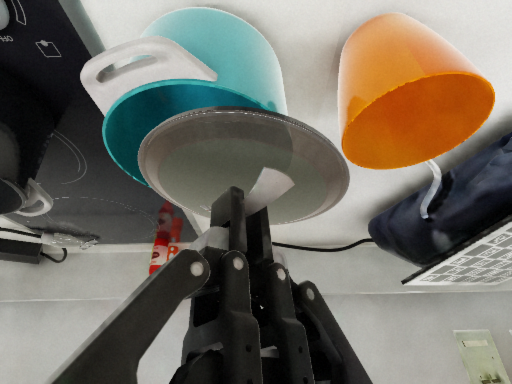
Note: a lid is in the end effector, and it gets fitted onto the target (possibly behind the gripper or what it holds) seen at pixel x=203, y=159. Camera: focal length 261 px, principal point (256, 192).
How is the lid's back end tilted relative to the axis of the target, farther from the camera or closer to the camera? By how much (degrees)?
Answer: 2° farther

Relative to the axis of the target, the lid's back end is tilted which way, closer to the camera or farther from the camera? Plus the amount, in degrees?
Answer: 2° farther

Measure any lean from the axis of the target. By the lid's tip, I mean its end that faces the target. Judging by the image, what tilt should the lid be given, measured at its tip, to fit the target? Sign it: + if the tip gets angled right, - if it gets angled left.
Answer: -6°

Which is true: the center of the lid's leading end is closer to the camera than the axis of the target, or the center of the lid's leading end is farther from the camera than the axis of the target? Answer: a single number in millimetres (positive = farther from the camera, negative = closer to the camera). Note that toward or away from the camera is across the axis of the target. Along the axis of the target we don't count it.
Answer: -10.7

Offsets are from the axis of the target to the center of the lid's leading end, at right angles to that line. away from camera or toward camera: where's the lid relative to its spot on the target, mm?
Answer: toward camera, 10.7 mm

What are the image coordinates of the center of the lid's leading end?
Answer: (244, 180)

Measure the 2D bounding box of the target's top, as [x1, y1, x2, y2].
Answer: [102, 81, 293, 200]

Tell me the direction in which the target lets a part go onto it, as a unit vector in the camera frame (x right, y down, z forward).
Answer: [-0.02, -0.87, 0.50]

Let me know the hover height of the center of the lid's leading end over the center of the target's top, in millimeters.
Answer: 20.7

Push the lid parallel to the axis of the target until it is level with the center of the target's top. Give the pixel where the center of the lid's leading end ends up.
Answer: (244, 151)
